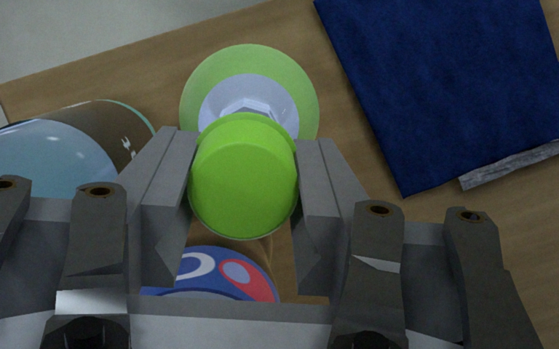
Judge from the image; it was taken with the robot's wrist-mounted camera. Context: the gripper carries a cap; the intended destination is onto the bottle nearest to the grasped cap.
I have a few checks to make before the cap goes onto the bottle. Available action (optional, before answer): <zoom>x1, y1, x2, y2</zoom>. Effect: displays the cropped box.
<zoom>150, 70, 350, 270</zoom>
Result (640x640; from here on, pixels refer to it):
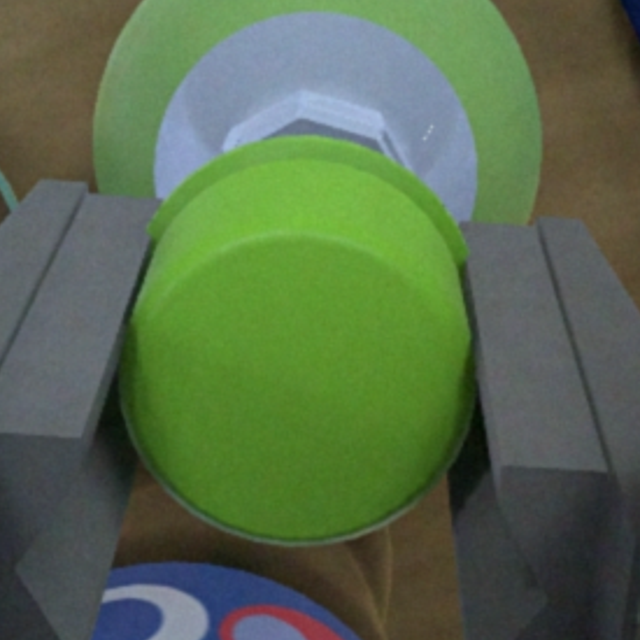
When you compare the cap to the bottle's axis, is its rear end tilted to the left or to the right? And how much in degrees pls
Left, 1°
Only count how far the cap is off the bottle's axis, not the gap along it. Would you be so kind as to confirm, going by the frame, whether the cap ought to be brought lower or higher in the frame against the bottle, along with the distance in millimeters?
Higher, 1.6 mm
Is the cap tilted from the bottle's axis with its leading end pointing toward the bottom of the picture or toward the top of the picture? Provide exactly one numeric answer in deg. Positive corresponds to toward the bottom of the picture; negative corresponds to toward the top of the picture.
-7
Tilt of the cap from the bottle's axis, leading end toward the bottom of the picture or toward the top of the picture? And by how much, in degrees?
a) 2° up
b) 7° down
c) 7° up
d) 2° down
c
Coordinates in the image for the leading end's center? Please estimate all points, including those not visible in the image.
(304, 305)
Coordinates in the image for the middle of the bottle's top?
(312, 218)
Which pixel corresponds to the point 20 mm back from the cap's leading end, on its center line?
(298, 380)
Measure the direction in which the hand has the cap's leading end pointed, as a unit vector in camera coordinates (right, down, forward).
[-0.03, -0.34, 0.94]
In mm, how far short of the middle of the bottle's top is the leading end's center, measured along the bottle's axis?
Hard to tell when looking along the axis: about 34 to 56 mm. A look from the side would settle it.
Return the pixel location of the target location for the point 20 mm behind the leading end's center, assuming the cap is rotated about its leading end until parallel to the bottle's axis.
(300, 353)
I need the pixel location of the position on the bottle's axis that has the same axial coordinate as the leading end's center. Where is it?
(307, 288)
